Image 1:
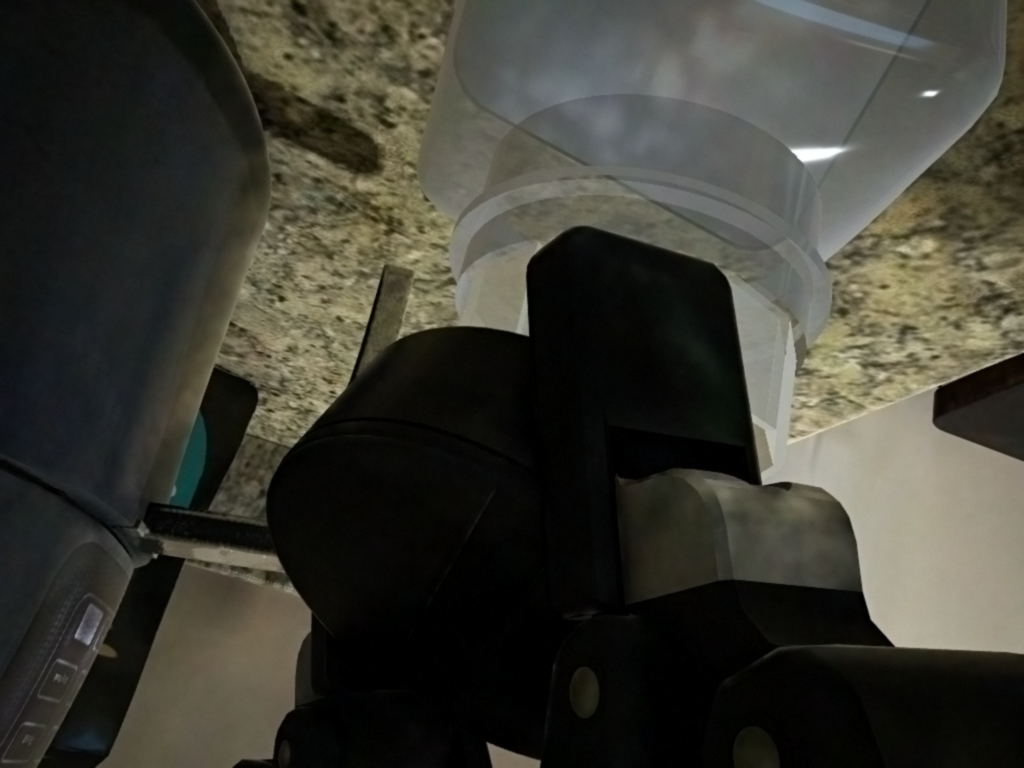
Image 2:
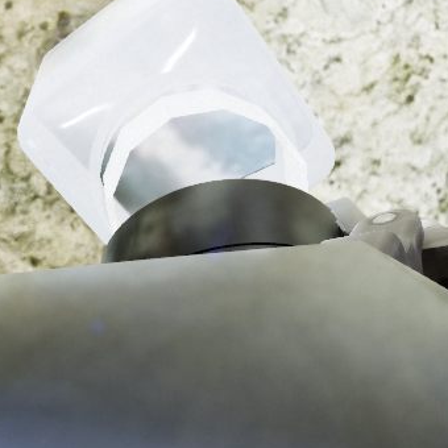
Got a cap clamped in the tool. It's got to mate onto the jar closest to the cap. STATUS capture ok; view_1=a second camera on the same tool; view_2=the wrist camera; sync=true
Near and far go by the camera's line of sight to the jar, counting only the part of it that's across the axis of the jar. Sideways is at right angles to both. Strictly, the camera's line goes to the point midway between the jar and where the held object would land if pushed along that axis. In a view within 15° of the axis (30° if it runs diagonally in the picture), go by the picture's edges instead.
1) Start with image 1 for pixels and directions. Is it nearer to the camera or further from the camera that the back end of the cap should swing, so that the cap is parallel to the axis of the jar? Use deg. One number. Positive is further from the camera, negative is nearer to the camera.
20

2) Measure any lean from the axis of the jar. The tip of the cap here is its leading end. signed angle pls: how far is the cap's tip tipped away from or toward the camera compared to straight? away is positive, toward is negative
+20°

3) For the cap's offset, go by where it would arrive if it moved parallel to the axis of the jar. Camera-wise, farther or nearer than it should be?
Nearer

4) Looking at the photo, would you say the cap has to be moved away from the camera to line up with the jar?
Yes

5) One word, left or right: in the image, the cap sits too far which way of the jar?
left

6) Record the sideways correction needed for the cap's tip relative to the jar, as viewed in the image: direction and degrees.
Left, 16°

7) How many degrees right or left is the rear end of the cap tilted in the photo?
16° left.
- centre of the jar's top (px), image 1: (606, 435)
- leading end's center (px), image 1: (539, 496)
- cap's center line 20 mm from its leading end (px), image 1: (460, 621)
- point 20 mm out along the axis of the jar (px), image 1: (578, 579)
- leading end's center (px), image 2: (223, 265)
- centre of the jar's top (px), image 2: (210, 204)
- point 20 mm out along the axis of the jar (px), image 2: (226, 239)
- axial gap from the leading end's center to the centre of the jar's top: 12.4 mm
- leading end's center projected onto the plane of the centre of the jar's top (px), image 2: (213, 242)
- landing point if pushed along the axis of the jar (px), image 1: (558, 406)
